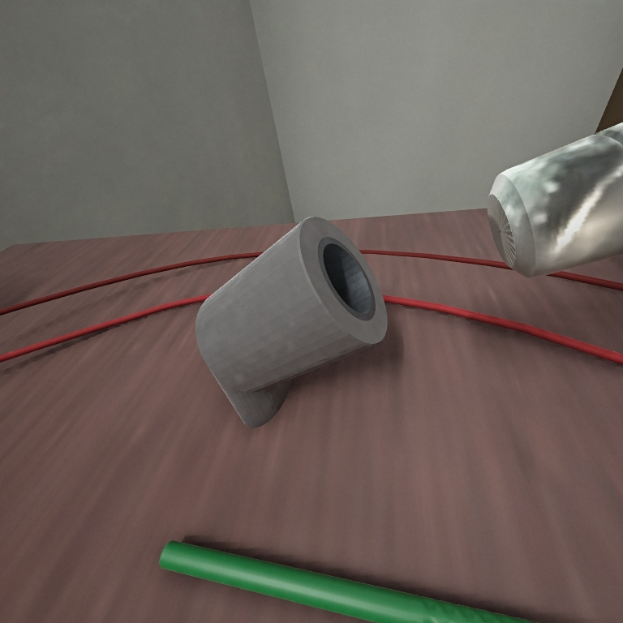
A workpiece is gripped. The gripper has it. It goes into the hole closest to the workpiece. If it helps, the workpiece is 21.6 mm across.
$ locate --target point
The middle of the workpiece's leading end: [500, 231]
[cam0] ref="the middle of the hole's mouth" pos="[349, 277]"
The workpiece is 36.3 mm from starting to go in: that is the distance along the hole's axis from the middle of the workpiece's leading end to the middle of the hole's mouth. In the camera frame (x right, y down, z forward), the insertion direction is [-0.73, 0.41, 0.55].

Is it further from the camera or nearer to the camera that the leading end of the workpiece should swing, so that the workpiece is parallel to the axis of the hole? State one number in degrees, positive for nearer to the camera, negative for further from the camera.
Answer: -9
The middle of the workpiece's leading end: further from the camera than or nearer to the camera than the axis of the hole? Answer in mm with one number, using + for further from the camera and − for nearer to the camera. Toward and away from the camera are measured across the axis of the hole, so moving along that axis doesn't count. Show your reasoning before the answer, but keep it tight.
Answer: Leading end at [500, 231], hole at [349, 277]
Gap along the axis ≈ 36.3 mm
Pushed straight in, it lands at [353, 306]
Its miss has a component of 9.9 px nearer to the camera
Scale that way ≈ 1.49 px/mm
Offset = 9.9 / 1.49 = 6.6 mm
So: -6.6
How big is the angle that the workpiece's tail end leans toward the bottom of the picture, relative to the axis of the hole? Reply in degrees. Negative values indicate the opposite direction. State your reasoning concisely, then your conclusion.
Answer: Leading end at [500, 231]
10 mm back along its center line: [561, 211]
If it were straight, that would be at [560, 200]
The difference has a component of 10.3 px toward the bottom of the picture
At about 5.42 px/mm, that's 10.3 / 5.42 = 1.9 mm
Its tail end leans asin(1.9 / 10) = 11° that way, so its leading end points toward the top of the picture
So: 11
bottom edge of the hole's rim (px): [368, 312]
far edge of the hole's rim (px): [362, 272]
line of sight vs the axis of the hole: 67°
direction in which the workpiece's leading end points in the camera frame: [-0.88, 0.27, 0.40]
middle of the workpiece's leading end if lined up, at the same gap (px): [480, 200]
